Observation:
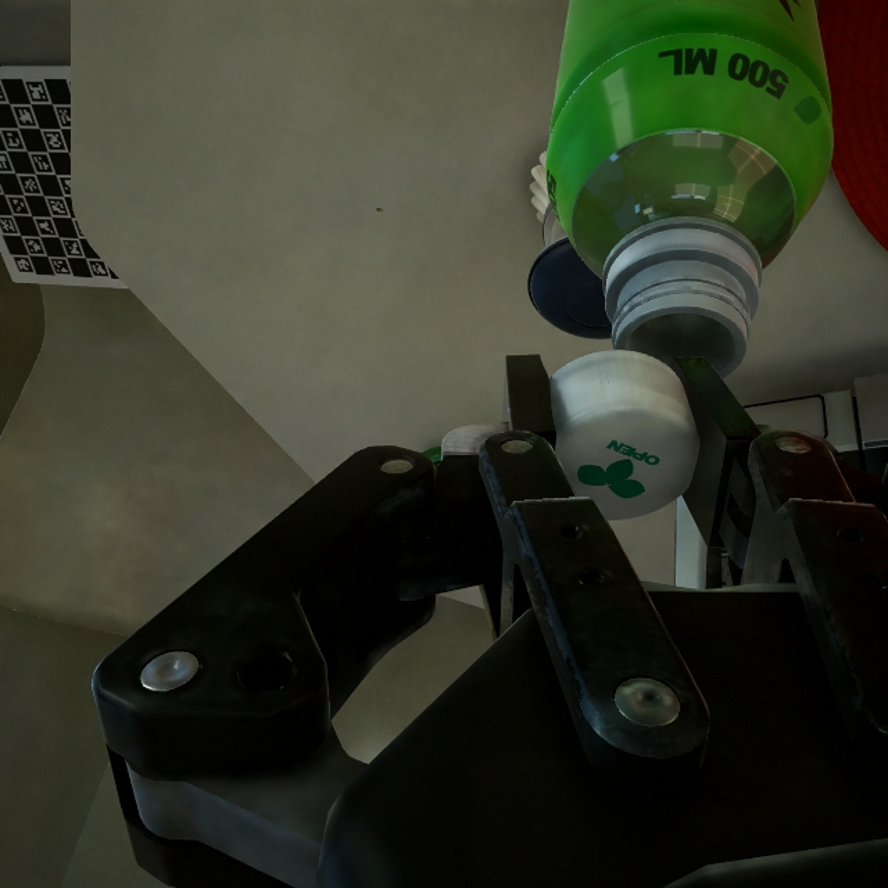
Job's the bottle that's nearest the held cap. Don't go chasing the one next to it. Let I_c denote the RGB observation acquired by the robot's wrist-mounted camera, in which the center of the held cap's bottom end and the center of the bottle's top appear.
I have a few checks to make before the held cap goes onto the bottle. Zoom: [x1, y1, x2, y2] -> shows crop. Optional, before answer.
[420, 130, 880, 590]
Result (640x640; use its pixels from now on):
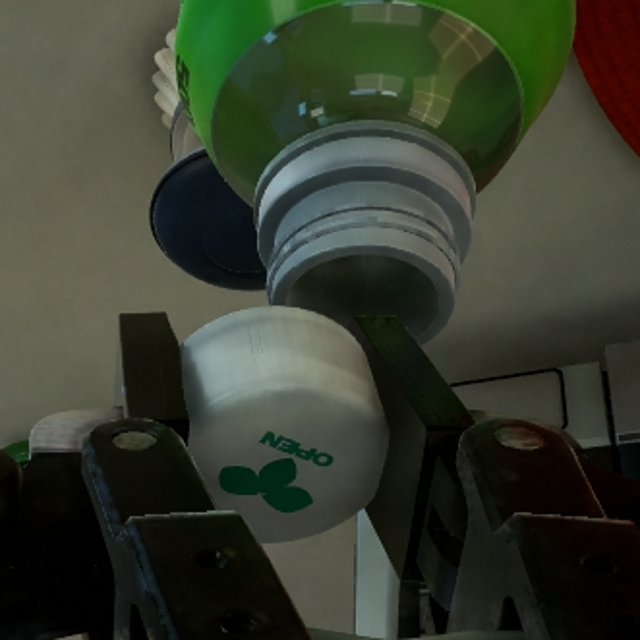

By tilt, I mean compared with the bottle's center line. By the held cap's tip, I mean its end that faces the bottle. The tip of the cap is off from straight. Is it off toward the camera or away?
away

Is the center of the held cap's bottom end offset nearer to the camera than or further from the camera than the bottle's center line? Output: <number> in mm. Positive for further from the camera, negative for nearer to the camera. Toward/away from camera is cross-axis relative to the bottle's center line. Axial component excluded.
3.2

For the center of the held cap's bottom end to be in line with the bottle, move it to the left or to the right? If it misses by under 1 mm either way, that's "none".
Right

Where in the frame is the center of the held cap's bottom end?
(261, 387)

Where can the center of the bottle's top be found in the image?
(361, 306)

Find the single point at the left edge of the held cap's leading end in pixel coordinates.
(155, 397)

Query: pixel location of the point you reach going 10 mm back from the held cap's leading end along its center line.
(271, 434)

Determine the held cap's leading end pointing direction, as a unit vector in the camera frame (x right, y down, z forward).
[0.01, -0.67, 0.74]

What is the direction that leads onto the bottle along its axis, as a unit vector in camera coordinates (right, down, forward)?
[0.17, -0.82, 0.55]

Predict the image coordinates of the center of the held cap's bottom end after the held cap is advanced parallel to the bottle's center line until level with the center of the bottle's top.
(266, 319)

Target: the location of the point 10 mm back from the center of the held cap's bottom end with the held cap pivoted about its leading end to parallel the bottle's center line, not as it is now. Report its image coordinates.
(256, 445)
